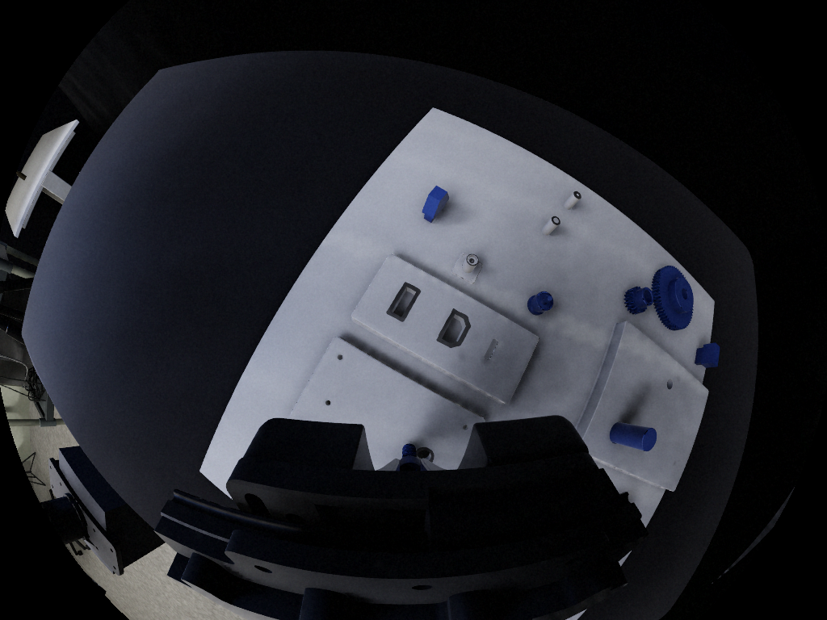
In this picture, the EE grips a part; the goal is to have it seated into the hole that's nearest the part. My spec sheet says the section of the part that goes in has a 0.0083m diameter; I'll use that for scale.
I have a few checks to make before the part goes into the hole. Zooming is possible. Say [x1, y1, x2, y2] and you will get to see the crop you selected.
[350, 400, 450, 500]
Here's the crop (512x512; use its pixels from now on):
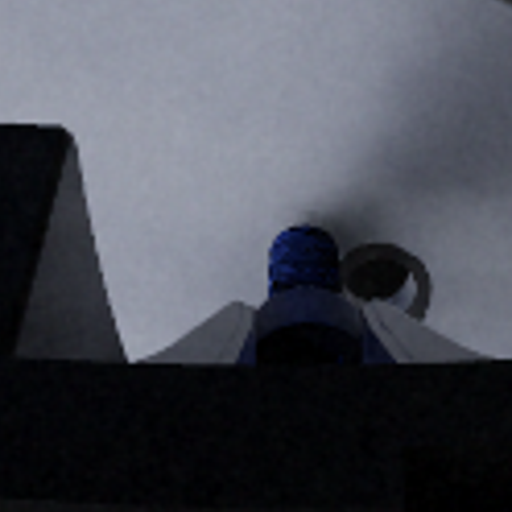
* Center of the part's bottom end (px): (303, 252)
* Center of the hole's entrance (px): (379, 291)
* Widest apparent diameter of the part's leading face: 69 px
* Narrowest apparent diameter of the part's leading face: 58 px
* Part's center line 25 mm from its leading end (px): (307, 357)
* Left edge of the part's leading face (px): (269, 256)
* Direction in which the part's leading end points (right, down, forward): [-0.03, -0.01, 1.00]
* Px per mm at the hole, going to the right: 8.2
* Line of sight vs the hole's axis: 17.7°
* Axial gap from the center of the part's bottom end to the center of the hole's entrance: 0.12 cm
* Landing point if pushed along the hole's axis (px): (303, 249)

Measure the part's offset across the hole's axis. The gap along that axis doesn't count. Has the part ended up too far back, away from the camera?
No

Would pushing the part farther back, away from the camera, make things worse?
No

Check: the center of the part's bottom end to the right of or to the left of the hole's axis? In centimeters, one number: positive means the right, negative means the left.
-0.83

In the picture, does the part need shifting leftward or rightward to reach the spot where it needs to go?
It needs shifting rightward.

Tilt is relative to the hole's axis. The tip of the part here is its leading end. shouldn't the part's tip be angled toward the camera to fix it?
no

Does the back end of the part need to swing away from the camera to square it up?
No
